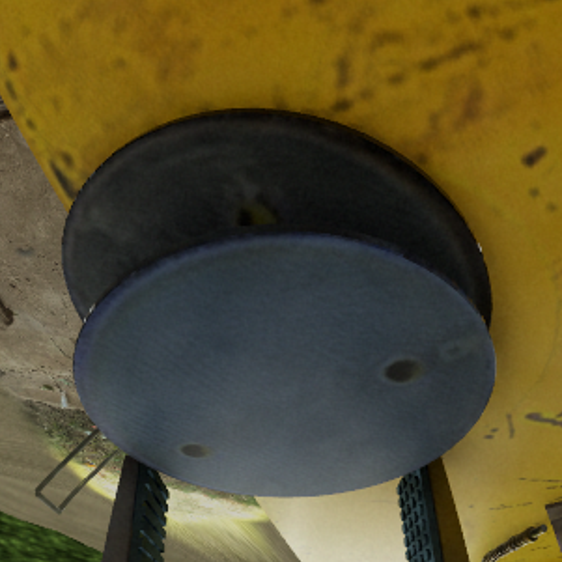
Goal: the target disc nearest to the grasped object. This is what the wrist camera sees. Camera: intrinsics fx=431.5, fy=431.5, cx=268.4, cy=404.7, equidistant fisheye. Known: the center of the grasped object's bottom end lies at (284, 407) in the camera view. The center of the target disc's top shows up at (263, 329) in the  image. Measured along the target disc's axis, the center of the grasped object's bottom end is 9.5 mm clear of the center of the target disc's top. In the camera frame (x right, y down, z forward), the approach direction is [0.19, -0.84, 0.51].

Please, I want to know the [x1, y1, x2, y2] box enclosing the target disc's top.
[60, 110, 493, 437]

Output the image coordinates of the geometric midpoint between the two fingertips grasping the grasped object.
(282, 453)

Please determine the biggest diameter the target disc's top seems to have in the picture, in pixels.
439 px

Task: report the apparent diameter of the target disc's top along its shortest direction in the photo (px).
314 px

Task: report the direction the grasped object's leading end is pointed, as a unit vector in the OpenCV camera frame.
[0.02, -0.82, 0.57]

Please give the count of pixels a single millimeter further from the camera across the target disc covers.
3.2

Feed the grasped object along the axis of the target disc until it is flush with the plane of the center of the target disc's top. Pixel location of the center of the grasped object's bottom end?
(291, 371)

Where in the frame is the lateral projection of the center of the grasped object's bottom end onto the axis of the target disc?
(253, 366)

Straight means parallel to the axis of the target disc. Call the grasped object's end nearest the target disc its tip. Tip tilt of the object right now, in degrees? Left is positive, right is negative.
+9.0°

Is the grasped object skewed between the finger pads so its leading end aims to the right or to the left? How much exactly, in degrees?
Can't tell exactly from this view: somewhere between 29.0° left and 11.0° right. I'd look again from closer, or from another side.

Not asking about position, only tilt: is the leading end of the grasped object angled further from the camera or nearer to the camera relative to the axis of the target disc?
further

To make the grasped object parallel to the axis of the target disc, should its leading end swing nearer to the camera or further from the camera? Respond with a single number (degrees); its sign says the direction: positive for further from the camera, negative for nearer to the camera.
-4.5

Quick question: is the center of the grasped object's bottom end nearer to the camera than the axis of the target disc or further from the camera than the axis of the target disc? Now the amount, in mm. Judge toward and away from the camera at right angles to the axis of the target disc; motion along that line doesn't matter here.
further, 12.0 mm

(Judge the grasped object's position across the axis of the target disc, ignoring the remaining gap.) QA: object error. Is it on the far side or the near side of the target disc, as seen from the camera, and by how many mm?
Far side, 12.0 mm

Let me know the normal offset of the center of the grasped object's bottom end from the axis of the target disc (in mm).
14.3 mm
